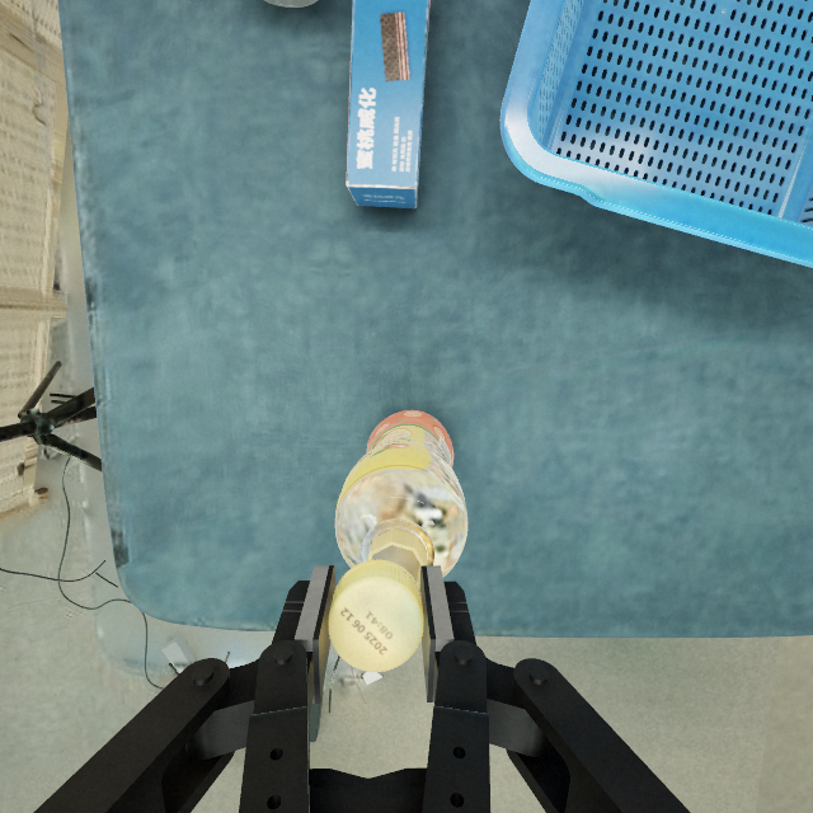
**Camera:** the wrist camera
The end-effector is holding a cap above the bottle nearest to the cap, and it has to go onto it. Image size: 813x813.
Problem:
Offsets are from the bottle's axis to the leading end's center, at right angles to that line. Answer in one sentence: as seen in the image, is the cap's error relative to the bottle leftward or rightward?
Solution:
Its error is leftward.
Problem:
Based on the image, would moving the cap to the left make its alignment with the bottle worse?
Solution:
Yes
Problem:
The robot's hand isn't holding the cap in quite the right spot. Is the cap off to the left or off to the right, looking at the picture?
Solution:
It's off to the left.
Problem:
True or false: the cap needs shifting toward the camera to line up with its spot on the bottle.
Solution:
False
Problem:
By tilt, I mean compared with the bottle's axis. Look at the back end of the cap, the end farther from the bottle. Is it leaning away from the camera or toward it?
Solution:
Toward it
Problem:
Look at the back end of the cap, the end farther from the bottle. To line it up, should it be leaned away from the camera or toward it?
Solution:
Away
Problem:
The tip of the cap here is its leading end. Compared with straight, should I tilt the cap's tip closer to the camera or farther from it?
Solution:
Closer to the camera.
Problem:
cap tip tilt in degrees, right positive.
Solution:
-3.1
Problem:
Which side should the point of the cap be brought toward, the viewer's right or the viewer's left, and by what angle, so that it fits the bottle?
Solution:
The viewer's right, 3.1°
